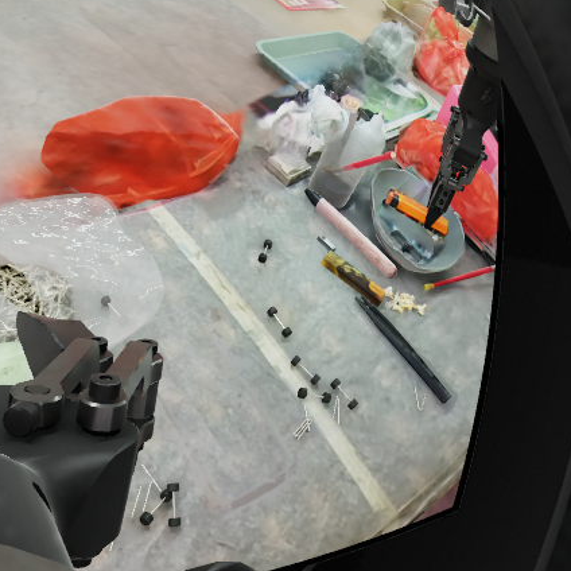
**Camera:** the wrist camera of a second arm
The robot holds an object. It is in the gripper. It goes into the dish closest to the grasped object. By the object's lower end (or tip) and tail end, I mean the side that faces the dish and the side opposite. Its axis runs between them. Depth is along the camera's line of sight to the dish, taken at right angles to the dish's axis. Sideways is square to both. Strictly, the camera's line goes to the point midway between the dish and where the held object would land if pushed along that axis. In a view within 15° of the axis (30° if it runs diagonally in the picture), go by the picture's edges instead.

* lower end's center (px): (415, 215)
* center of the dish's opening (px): (416, 216)
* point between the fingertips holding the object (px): (426, 222)
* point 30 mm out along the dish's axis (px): (429, 195)
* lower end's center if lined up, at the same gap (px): (416, 216)
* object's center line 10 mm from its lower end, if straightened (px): (420, 208)
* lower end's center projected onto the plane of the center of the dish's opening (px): (415, 216)
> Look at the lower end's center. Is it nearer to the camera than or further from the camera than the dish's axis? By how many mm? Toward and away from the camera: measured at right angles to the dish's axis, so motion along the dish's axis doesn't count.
Can't tell exactly from this view: somewhere between 4.0 mm nearer and 9.0 mm further. I'd look again from closer, or from another side.
